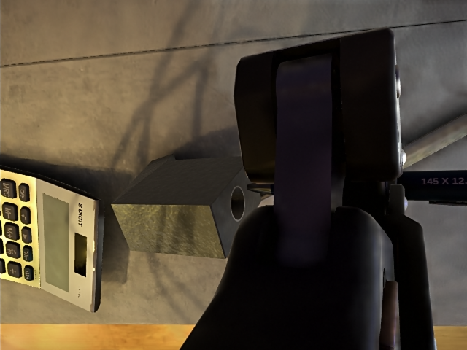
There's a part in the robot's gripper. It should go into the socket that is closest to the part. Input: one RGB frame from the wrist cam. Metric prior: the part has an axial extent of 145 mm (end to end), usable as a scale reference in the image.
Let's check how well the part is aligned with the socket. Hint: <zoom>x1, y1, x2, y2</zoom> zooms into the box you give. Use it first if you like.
<zoom>210, 120, 320, 230</zoom>
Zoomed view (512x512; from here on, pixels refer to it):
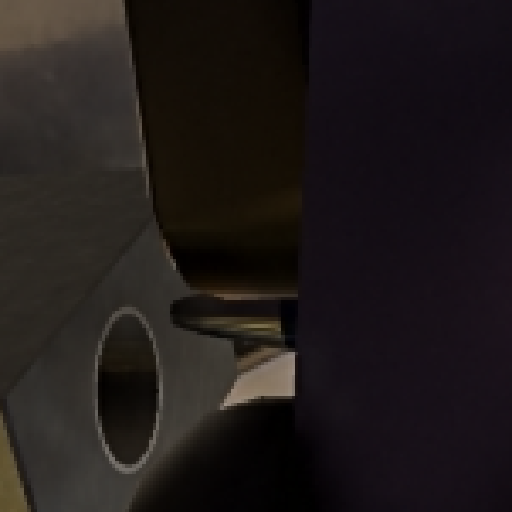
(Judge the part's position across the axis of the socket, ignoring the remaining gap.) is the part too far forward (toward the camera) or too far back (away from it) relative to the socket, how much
too far back, 2 mm
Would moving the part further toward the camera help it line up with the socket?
Yes
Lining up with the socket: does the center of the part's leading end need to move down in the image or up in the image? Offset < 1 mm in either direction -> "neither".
Down
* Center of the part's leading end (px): [175, 313]
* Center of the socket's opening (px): [129, 389]
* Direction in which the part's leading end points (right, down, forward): [-0.89, 0.03, 0.45]
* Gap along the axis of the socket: 5 mm
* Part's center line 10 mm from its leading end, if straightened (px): [260, 312]
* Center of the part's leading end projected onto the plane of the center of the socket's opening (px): [138, 314]
